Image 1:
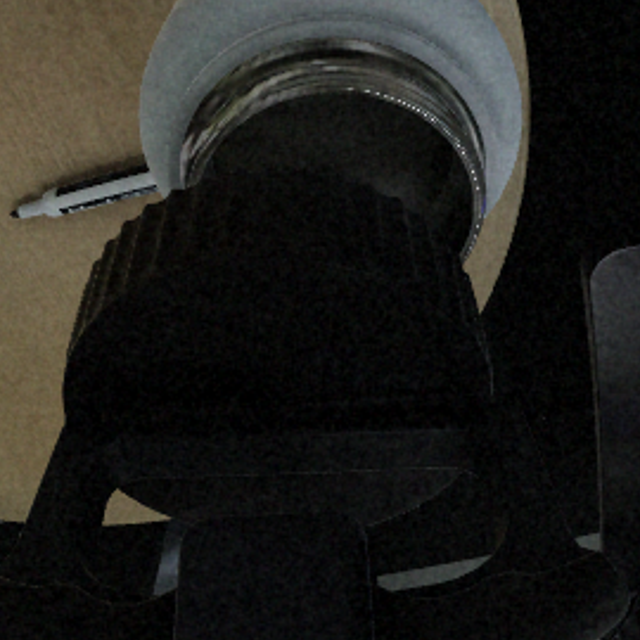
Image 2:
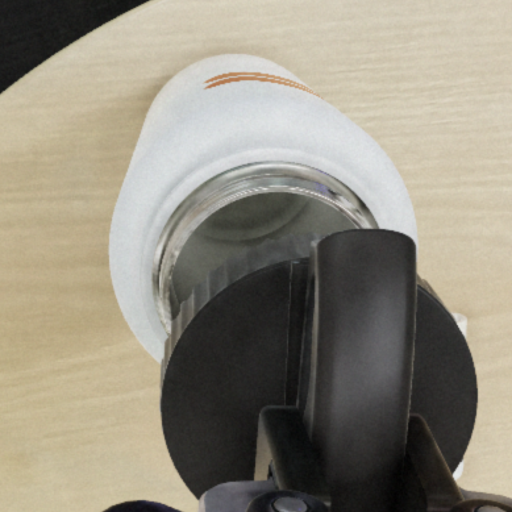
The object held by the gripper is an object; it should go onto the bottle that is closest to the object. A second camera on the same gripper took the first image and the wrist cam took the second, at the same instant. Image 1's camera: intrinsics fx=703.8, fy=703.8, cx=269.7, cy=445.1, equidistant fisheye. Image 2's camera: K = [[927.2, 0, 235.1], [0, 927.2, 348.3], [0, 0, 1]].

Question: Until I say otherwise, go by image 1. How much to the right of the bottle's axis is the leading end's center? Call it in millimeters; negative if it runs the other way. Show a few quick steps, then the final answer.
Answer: Leading end at [279, 338], bottle at [335, 219]
Gap along the axis ≈ 25.3 mm
Pushed straight on, it lands at [283, 249]
Its miss has a component of 52.0 px to the left
Scale that way ≈ 5.13 px/mm
Offset = 52.0 / 5.13 = 10.1 mm
=> -10.1

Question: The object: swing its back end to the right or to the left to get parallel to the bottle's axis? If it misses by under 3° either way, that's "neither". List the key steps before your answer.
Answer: Leading end at [279, 338]
30 mm back along its center line: [276, 482]
If it were straight, that would be at [272, 483]
The difference has a component of 4.4 px to the right
At about 6.8 px/mm, that's 4.4 / 6.8 = 0.6 mm
Its back end leans asin(0.6 / 30) = 1° that way, so its leading end points to the left
=> neither

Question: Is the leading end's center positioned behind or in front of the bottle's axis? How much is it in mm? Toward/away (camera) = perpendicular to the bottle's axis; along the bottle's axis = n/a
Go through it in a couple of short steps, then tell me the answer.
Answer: Image 1: leading end at [279, 338], bottle at [335, 219]
Image 2: leading end at [309, 375], bottle at [275, 297]
Let g be the gap along the axis, d the offset away from image 1's camera, and s the offset to the right in image 1
s ≈ -10.1 mm
In image 1 it looks 20.1 mm out along the axis: 0.58 g + 0.81 d + 0.05 s = 20.1
In image 2 it looks 2.6 mm across the axis (right is positive): 0.91 d + 0.41 s = 2.6
Solving: g = 25.2 mm, d = 7.4 mm
=> behind, 7.4 mm

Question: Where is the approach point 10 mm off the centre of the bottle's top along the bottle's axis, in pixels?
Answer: [337, 251]

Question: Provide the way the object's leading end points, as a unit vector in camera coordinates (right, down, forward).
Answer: [0.02, -0.80, 0.60]

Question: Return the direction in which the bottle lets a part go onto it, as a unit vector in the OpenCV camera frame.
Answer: [0.04, -0.81, 0.59]

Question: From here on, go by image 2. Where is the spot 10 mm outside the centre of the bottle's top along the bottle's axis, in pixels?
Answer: [279, 310]

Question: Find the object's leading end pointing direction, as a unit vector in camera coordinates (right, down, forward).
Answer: [-0.04, -0.34, 0.94]

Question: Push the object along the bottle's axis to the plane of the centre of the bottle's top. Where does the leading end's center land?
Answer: [297, 338]
